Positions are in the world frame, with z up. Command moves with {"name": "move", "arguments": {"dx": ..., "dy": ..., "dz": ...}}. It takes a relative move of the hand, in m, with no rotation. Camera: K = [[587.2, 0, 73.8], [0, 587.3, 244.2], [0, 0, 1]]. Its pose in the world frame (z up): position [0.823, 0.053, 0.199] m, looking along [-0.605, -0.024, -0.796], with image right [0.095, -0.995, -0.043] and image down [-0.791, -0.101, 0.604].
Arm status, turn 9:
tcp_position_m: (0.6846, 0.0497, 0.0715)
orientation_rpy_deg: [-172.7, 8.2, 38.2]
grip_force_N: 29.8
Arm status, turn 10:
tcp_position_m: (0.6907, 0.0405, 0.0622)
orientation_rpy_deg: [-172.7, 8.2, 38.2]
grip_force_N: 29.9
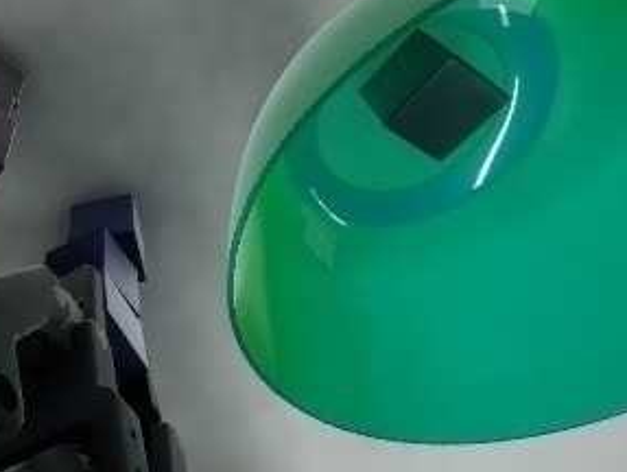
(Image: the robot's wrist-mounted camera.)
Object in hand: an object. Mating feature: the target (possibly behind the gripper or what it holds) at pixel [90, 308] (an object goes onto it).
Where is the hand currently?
(0.6907, 0.0405, 0.0622)
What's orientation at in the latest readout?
[-172.7, 8.2, 38.2]
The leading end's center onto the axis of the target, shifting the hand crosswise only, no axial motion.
{"name": "move", "arguments": {"dx": -0.0046, "dy": -0.0008, "dz": 0.0000}}
